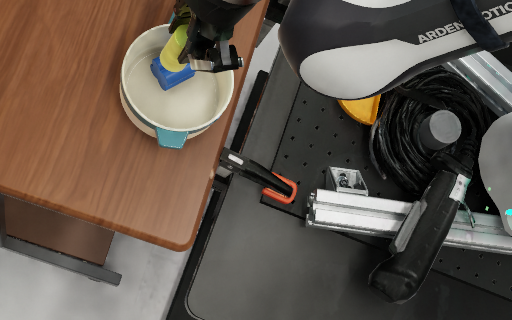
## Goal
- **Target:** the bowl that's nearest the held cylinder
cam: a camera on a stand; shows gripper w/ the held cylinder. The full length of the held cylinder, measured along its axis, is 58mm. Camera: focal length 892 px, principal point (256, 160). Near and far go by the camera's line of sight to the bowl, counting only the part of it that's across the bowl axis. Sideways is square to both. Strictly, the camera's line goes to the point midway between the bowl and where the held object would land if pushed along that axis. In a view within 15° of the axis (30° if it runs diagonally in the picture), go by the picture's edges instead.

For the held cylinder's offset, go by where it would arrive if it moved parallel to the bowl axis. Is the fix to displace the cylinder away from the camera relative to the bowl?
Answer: No
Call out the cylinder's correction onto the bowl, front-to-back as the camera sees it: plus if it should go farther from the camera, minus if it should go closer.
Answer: -8.1 mm
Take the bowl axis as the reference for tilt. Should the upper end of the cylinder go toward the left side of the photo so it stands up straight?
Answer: Yes
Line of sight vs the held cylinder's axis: 30 degrees
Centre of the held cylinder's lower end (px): (173, 59)
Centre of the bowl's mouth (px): (178, 76)
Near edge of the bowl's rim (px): (157, 123)
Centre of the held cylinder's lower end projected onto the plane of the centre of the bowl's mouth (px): (170, 64)
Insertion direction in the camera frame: [-0.24, 0.24, 0.94]
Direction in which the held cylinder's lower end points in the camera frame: [-0.37, 0.30, 0.88]
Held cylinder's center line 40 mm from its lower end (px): (183, 44)
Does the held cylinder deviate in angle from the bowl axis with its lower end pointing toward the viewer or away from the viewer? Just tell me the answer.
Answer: Toward
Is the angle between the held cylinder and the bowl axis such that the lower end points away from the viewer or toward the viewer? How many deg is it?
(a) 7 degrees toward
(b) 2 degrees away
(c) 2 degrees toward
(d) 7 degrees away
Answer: a
